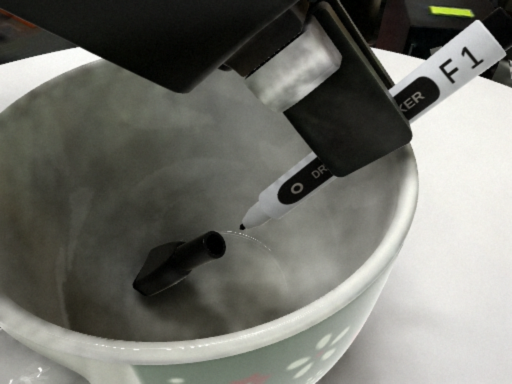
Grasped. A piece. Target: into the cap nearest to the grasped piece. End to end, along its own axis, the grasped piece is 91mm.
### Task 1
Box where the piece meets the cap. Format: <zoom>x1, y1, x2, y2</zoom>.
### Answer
<zoom>200, 180, 320, 300</zoom>
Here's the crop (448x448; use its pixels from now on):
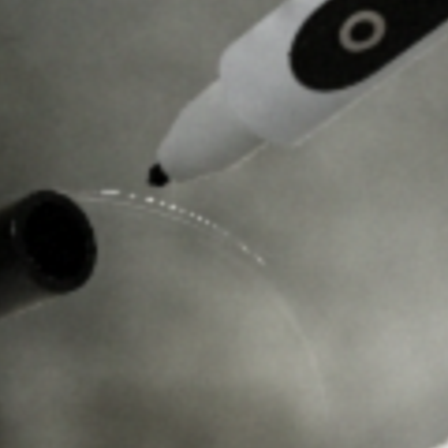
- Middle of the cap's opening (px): [56, 240]
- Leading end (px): [146, 184]
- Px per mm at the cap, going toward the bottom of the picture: 10.6
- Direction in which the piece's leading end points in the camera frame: [-0.64, 0.52, 0.56]
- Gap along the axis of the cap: 12.1 mm
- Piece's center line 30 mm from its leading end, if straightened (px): [400, 67]
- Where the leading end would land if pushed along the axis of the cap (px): [64, 222]

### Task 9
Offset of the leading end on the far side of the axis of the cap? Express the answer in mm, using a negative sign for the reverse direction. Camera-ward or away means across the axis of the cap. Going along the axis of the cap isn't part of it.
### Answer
1.9

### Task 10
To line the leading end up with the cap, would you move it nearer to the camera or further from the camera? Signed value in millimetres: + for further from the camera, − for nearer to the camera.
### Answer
-1.9

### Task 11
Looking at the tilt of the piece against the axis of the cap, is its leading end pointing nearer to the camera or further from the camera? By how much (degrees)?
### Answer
Nearer, 4°

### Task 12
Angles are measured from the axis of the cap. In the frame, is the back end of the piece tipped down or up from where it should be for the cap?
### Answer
up

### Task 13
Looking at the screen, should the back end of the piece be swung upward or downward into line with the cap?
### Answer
downward
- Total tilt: 11°
